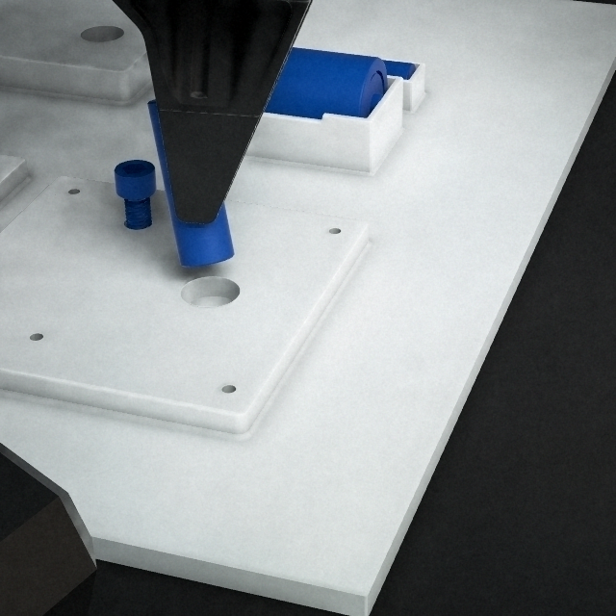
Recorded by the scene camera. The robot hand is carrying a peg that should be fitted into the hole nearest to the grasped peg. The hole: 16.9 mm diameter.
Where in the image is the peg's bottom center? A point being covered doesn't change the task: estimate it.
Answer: (207, 260)

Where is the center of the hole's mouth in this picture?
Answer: (210, 291)

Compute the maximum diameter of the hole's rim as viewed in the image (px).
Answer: 59

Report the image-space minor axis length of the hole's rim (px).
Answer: 30

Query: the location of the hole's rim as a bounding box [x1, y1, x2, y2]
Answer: [180, 276, 239, 306]

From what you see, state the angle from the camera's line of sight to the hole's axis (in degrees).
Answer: 58.9

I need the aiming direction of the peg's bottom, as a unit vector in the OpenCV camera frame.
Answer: [0.18, 0.96, 0.20]

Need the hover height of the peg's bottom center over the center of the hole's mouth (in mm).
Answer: 8

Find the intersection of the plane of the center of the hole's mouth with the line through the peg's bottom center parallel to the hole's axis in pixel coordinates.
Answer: (209, 283)

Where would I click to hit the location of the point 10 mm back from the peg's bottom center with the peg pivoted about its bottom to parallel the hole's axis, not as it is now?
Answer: (205, 230)

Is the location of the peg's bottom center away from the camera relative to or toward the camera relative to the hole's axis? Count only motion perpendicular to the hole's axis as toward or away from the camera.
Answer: Away

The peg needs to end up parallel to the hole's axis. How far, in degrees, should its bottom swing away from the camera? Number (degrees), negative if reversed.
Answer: 20.6

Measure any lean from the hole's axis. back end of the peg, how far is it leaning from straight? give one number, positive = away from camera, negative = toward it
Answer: +20.6°

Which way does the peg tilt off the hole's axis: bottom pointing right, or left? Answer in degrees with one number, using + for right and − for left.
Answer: 7.7

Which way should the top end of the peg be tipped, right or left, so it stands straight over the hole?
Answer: It should be tipped right.
